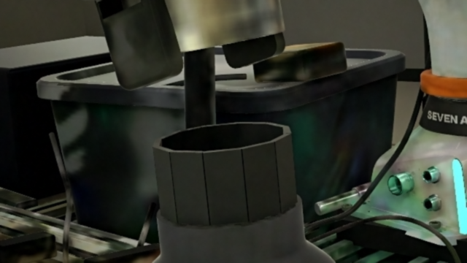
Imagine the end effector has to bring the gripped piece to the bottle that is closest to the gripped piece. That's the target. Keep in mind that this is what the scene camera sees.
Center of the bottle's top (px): (221, 135)
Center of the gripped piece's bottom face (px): (205, 46)
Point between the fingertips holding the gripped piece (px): (210, 79)
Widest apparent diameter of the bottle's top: 139 px
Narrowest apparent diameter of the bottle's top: 26 px
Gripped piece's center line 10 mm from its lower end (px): (199, 14)
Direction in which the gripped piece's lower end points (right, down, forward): [0.19, 0.98, 0.12]
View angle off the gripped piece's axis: 89°
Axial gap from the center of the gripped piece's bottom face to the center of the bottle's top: 28.1 mm
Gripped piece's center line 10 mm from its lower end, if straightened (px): (202, 13)
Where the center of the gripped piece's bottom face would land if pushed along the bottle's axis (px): (214, 135)
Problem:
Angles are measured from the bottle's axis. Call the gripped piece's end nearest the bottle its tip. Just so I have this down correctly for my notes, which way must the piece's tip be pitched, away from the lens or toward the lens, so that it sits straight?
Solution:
Away
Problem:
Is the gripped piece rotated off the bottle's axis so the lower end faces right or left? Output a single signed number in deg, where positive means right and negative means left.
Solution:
5
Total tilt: 7°
